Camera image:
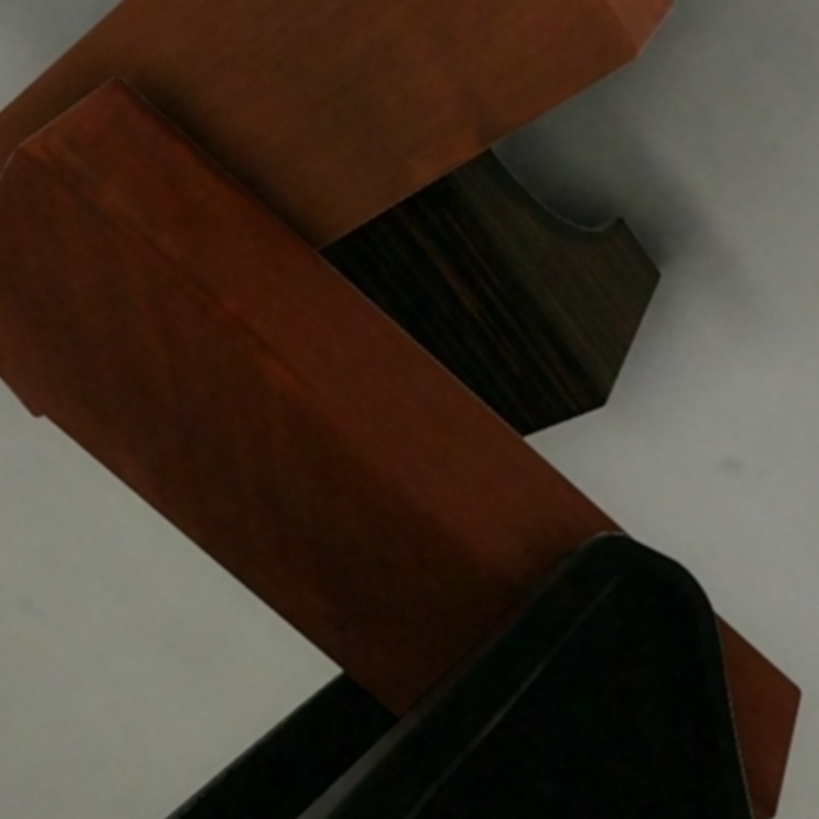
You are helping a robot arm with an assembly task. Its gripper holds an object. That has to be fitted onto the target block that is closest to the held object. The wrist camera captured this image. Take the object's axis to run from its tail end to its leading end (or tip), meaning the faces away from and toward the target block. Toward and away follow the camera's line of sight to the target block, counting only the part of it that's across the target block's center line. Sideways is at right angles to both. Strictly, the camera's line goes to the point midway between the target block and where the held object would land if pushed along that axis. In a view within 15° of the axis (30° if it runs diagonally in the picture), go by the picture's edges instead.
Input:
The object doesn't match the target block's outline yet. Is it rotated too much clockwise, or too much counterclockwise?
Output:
It's rotated too much counterclockwise.
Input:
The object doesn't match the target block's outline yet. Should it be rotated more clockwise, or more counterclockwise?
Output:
It should be rotated more clockwise.
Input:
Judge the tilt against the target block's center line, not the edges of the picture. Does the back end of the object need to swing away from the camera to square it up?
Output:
No
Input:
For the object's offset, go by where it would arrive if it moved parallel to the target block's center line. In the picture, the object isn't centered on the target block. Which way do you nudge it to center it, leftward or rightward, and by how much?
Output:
Leftward, 5 mm
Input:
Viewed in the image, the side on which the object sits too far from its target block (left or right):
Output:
Right
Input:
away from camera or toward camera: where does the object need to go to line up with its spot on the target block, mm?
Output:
toward camera, 2 mm
